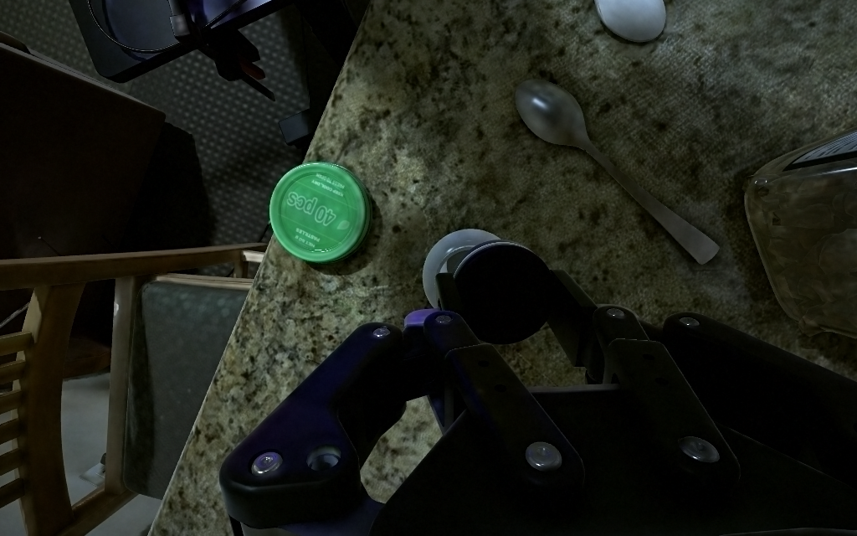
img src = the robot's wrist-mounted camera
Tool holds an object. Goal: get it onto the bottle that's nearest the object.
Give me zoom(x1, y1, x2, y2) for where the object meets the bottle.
zoom(400, 160, 610, 370)
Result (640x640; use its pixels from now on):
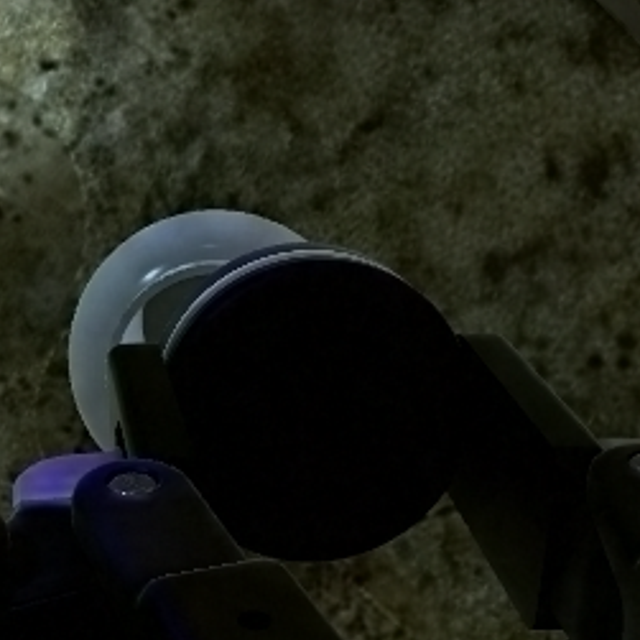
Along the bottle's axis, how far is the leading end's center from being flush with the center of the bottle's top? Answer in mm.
Can't tell exactly from nearly end-on: about 4 to 24 mm. A side view would help.
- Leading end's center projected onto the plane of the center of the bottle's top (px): (286, 368)
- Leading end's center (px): (296, 387)
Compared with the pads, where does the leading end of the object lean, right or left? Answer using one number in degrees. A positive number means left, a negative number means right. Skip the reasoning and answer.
0
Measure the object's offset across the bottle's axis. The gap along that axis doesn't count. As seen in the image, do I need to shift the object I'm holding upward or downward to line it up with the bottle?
downward
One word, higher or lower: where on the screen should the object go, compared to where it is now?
lower
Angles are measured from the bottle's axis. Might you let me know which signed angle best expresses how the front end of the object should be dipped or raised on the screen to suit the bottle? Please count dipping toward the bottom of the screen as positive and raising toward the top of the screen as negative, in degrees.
+9°
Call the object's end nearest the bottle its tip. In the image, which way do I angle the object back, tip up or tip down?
Tip down
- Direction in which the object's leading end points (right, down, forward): [-0.03, -0.23, 0.97]
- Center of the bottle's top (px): (216, 374)
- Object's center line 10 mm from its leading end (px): (312, 409)
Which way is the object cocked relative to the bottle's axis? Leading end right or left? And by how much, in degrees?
Left, 7 degrees
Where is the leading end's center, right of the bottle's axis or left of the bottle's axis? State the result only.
Right
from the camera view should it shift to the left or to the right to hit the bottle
to the left
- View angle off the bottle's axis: 7 degrees
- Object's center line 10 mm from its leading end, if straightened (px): (303, 397)
